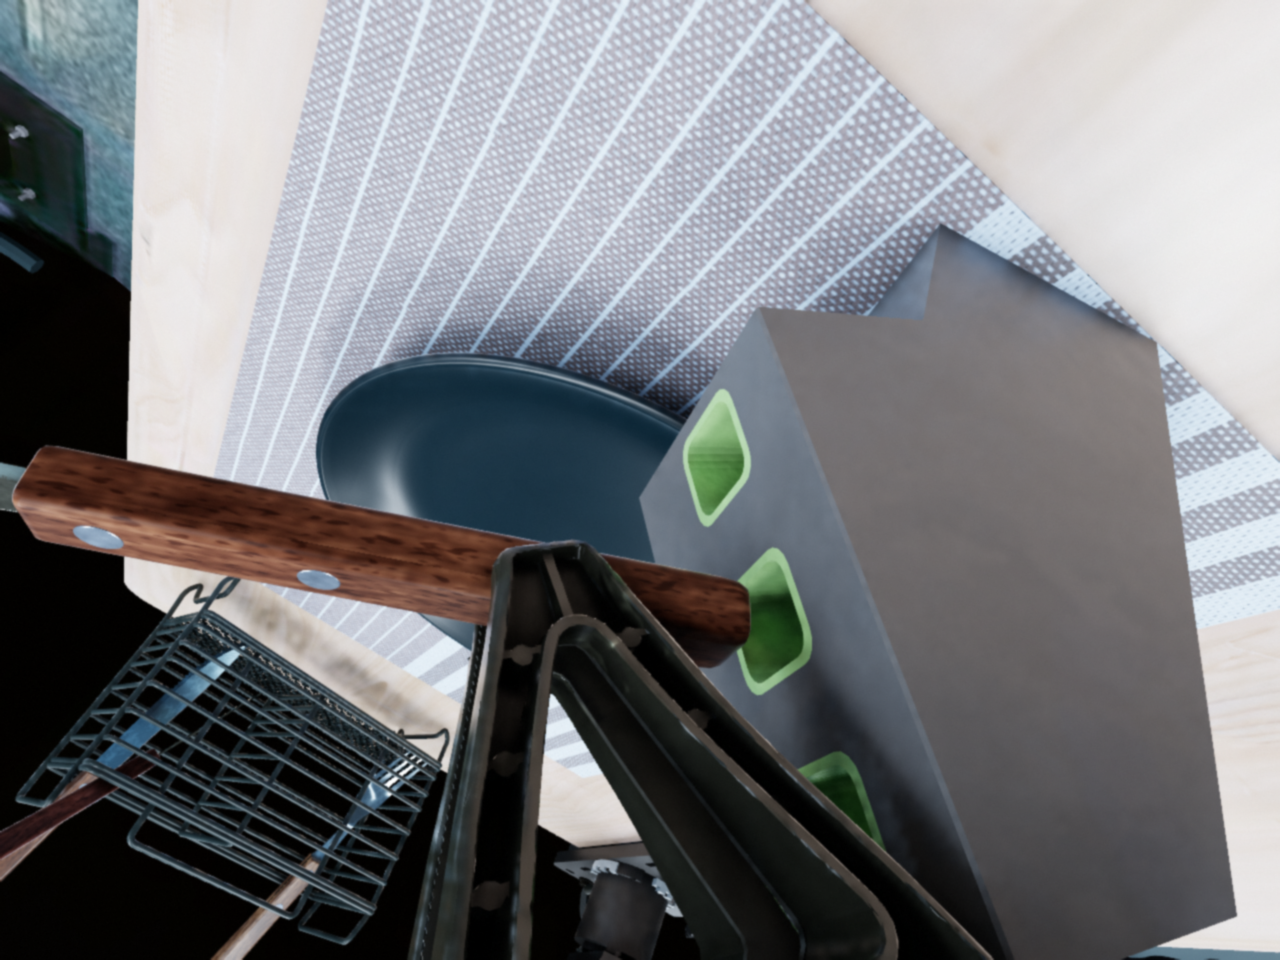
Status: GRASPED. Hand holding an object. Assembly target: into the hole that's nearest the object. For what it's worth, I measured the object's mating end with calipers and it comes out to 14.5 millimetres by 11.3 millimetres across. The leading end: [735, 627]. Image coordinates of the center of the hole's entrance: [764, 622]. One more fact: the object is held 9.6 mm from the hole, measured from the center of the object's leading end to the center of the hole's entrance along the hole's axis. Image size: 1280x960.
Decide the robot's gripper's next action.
Swing the object's back end 15° toward the bottom of the picture and 6° to the near side, pivoting on its leading end. Move the object 6.8 mm to the far side. Then guide it straight in.
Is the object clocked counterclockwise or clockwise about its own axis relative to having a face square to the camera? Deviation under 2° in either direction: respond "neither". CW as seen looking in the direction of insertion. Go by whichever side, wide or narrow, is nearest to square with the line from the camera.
Counterclockwise
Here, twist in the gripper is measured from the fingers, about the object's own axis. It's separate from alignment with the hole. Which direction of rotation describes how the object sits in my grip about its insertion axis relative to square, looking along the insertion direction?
Clockwise
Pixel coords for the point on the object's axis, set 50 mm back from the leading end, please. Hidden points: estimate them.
[419, 567]
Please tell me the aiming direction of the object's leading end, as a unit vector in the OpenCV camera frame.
[0.95, 0.22, 0.23]
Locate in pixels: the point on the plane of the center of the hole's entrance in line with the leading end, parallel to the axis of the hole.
[786, 622]
